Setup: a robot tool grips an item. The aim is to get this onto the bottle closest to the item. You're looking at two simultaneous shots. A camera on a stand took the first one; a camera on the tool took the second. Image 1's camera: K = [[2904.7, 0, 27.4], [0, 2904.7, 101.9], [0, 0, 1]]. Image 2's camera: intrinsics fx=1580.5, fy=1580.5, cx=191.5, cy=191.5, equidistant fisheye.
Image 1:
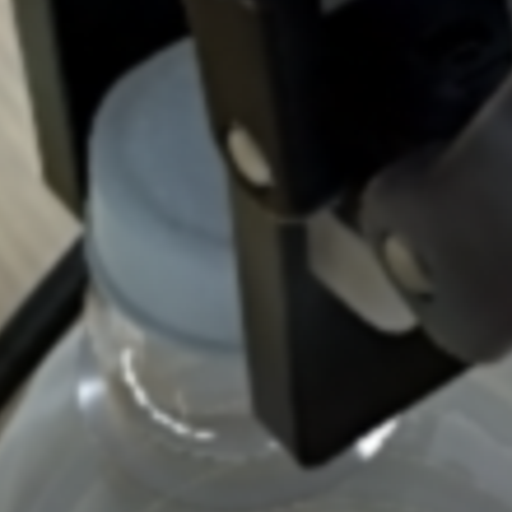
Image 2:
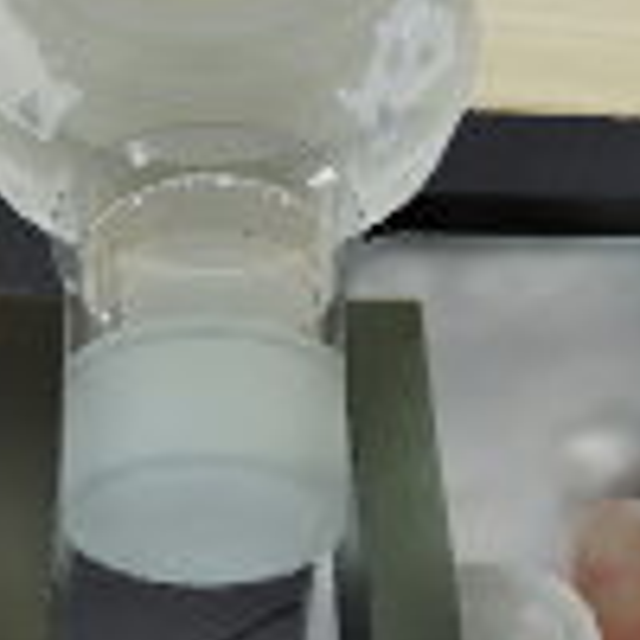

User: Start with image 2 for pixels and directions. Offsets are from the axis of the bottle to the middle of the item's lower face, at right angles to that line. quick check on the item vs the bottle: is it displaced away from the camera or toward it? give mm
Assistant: away from the camera, 3.5 mm
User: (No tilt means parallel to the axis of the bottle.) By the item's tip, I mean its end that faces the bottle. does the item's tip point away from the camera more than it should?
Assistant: no
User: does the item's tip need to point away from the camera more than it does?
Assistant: yes
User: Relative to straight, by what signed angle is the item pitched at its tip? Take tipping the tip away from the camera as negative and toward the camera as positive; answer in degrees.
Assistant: +7°
